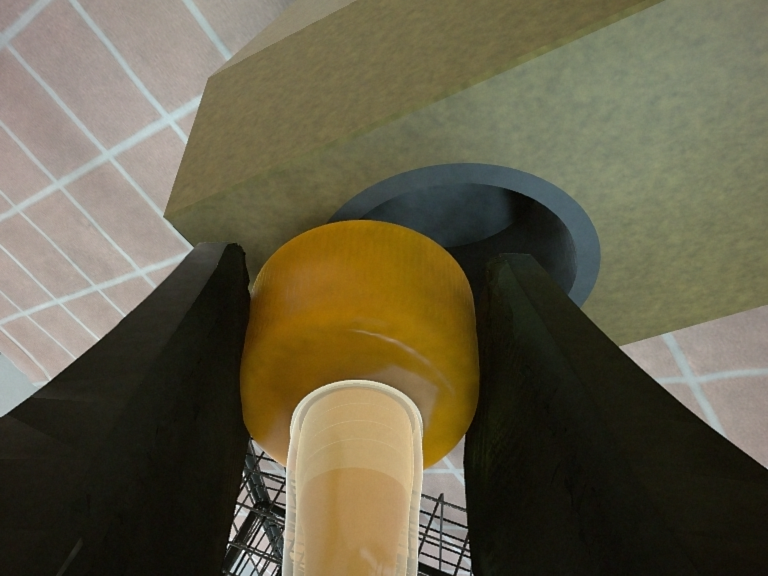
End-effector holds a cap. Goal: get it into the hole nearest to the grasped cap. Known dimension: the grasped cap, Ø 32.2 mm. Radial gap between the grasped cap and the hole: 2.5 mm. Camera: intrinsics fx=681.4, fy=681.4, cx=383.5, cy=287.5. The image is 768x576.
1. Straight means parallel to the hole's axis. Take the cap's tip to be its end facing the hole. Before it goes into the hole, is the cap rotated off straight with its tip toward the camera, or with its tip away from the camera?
It's rotated with its tip away from the camera.
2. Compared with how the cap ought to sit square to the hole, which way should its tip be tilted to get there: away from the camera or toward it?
Toward it
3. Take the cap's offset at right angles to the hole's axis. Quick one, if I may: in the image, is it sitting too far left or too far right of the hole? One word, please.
left
